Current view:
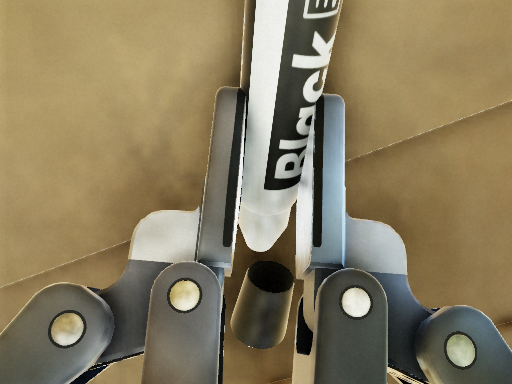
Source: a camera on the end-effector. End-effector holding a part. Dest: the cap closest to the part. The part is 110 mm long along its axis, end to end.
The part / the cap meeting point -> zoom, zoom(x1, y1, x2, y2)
zoom(140, 50, 440, 350)
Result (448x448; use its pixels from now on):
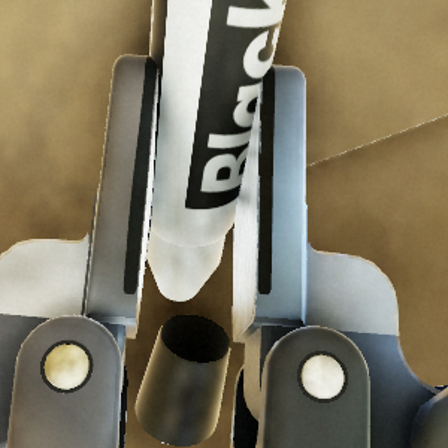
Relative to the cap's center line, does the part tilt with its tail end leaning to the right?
No
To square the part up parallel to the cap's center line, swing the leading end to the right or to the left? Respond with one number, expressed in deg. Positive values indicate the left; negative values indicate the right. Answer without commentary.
3
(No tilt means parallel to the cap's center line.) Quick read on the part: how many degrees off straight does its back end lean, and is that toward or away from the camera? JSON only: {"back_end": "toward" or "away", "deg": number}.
{"back_end": "toward", "deg": 13}
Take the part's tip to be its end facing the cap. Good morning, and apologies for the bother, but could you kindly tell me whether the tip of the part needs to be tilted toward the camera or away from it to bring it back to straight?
Toward
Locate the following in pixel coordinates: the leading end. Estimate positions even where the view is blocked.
[178, 285]
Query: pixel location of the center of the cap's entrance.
[195, 338]
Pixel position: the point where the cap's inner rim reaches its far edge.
[199, 316]
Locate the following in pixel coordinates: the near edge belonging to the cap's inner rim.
[190, 362]
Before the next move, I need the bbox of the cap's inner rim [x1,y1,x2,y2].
[160, 315, 229, 363]
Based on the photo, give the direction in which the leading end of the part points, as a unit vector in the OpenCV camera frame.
[-0.09, 0.73, 0.68]
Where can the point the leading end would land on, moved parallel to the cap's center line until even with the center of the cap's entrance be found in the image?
[167, 333]
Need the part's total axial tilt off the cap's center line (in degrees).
14
